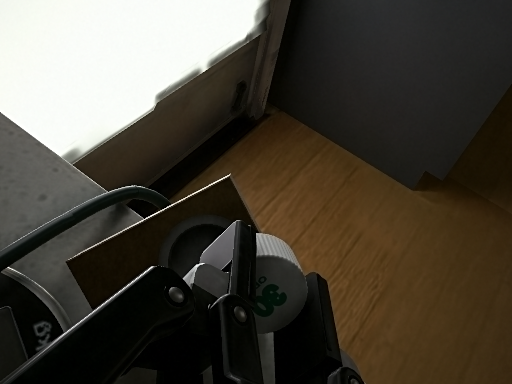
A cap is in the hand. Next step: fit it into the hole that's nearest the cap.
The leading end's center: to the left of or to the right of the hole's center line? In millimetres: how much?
Right, 19.2 mm
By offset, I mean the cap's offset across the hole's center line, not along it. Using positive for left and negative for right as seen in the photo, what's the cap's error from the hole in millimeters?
-19.2 mm
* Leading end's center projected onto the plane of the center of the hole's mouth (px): (253, 253)
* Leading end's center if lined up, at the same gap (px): (200, 283)
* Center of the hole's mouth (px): (207, 262)
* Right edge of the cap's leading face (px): (296, 268)
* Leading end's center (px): (255, 272)
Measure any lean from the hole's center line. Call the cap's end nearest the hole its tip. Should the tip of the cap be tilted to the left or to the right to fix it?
The tip should be tilted to the right.
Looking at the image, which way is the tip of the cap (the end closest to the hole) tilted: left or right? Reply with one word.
left
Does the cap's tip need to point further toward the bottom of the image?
Yes
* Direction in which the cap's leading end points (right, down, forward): [-0.17, -0.36, 0.92]
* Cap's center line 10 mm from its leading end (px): (260, 287)
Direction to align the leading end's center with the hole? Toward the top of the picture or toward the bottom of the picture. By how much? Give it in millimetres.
Down, 4.0 mm
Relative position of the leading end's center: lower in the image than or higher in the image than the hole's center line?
Higher
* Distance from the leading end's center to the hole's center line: 19.6 mm
